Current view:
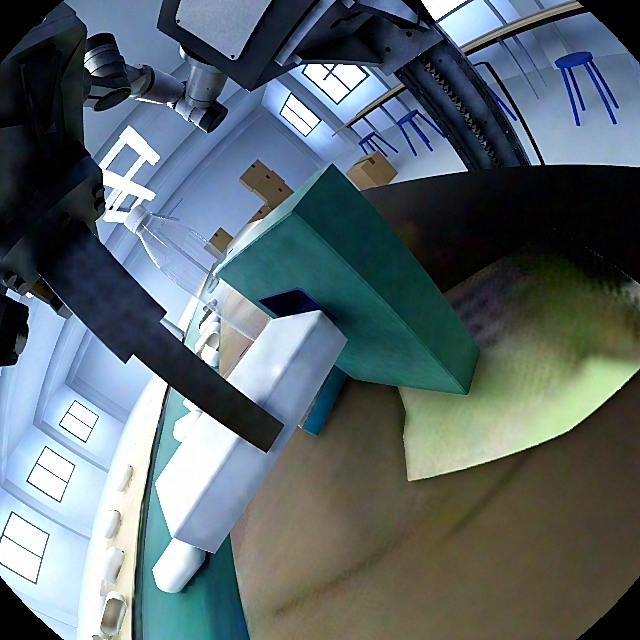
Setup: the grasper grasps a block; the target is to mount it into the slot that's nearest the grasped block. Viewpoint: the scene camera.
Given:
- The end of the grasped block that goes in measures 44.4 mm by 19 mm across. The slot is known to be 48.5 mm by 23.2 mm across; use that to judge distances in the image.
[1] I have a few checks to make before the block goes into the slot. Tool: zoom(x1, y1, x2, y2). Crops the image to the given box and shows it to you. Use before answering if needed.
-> zoom(160, 280, 470, 590)
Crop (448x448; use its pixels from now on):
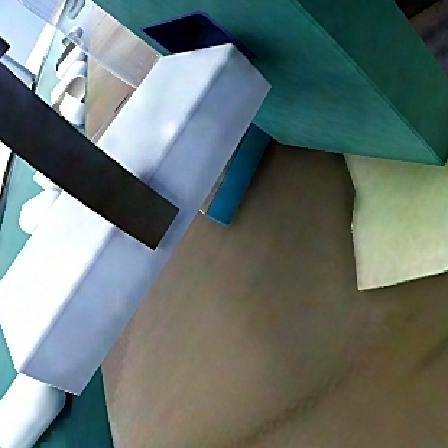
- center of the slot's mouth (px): [190, 41]
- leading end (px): [211, 67]
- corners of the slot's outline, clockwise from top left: [141, 29], [200, 12], [252, 56], [183, 62]
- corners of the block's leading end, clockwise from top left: [161, 55], [234, 38], [273, 82], [194, 88]
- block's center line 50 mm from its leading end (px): [125, 195]
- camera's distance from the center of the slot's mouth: 14.9 cm
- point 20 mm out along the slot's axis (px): [162, 87]
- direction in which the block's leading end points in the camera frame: [0.49, -0.74, 0.47]
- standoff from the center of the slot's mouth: 8.2 mm
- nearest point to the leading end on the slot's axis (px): [179, 60]
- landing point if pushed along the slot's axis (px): [222, 47]

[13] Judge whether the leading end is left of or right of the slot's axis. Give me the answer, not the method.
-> right

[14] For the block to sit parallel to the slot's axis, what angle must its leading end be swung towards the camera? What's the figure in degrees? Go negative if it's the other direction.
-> +7

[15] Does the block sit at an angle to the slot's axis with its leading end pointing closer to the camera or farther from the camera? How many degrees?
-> farther, 7°

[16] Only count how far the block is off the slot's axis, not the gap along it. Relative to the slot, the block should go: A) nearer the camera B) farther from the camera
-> B

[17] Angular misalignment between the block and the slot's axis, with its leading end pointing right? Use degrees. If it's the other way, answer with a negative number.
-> +5

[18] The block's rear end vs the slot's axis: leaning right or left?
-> left

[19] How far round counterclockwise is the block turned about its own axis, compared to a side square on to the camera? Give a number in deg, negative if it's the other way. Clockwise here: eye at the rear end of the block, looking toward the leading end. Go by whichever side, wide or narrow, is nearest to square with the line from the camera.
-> -25
